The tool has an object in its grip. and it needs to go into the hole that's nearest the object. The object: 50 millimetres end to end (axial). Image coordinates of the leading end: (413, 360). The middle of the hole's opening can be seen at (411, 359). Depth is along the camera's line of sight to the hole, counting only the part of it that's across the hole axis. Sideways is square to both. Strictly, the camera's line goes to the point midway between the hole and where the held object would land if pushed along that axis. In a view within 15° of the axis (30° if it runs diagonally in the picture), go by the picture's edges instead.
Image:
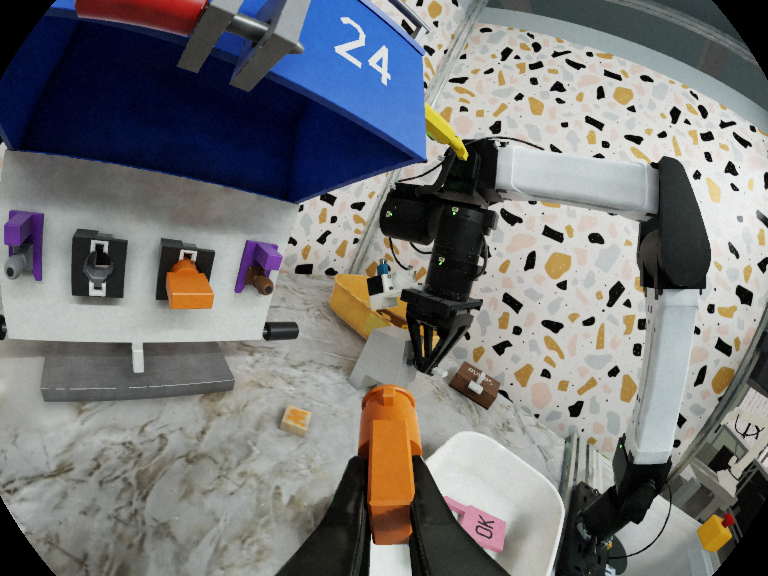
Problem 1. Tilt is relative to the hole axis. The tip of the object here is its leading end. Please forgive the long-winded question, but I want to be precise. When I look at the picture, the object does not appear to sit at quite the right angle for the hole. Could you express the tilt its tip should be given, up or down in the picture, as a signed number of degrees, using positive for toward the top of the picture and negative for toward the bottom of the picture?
-3°
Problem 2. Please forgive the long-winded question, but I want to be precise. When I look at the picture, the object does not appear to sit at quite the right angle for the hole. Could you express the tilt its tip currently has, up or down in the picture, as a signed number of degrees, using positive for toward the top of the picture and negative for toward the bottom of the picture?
+3°
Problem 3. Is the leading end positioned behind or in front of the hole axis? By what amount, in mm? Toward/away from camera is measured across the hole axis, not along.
Unclear from this view: probably between 3.0 mm behind and 15.0 mm behind. A closer look or another angle would help.
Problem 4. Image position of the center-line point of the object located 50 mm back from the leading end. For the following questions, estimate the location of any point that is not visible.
(445, 375)
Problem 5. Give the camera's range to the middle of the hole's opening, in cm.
39.6 cm
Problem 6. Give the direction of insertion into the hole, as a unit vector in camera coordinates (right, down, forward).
[-0.78, -0.21, 0.60]
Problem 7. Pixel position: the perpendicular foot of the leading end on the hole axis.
(411, 359)
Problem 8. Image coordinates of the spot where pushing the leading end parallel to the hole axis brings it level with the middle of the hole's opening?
(412, 360)
